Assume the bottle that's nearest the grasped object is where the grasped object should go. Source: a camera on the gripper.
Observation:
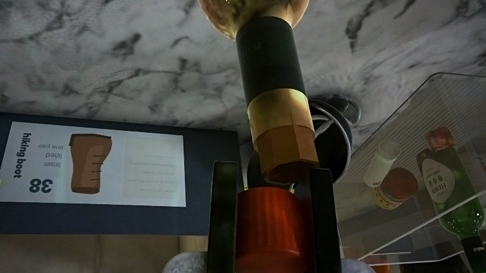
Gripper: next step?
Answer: Swing the grasped object's rear end 4° right and 11° farther from the camera, pivoting on its leading end. Move the grasped object 10.1 mm right and 7.9 mm closer to the camera. Then guide it straight on.
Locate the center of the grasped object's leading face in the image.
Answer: [264, 206]
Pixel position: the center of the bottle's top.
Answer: [291, 172]
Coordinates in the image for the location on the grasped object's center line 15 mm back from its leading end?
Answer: [267, 250]
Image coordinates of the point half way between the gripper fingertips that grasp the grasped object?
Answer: [267, 176]
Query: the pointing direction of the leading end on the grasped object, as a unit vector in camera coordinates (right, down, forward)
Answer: [-0.03, -0.76, 0.65]
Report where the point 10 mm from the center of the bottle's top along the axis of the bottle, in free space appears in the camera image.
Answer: [297, 202]
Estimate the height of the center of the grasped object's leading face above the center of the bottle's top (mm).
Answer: 6.4
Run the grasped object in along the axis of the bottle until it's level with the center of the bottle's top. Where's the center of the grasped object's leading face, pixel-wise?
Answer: [261, 187]
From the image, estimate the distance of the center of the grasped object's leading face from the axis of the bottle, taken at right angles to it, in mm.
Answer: 12.8
